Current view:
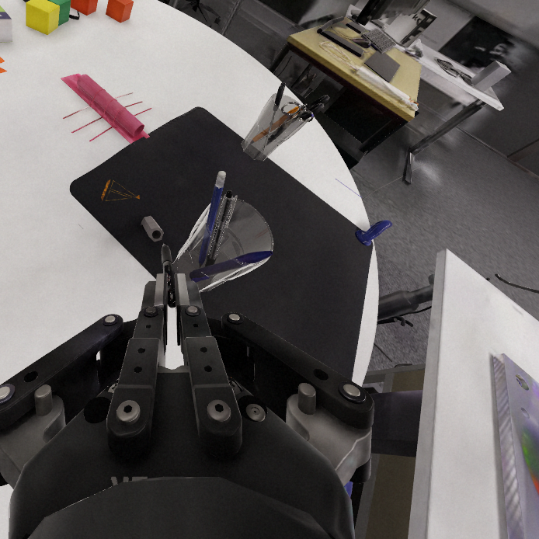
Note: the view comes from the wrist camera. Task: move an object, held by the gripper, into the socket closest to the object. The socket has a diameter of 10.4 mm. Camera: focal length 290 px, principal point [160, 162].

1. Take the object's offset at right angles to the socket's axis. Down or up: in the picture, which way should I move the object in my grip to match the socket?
down

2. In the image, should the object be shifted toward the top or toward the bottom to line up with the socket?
Toward the bottom

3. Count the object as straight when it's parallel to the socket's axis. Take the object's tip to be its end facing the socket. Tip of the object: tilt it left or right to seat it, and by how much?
Left by 11°

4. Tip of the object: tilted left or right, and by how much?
Right by 11°

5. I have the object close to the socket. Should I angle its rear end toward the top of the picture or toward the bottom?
Bottom

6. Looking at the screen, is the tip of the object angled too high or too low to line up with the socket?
Too low
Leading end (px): [164, 242]
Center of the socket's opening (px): [156, 234]
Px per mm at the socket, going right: 0.8
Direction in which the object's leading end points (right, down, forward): [-0.02, 0.01, 1.00]
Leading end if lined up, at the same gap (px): [163, 244]
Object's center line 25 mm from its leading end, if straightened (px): [170, 251]
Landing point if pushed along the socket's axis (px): [157, 232]
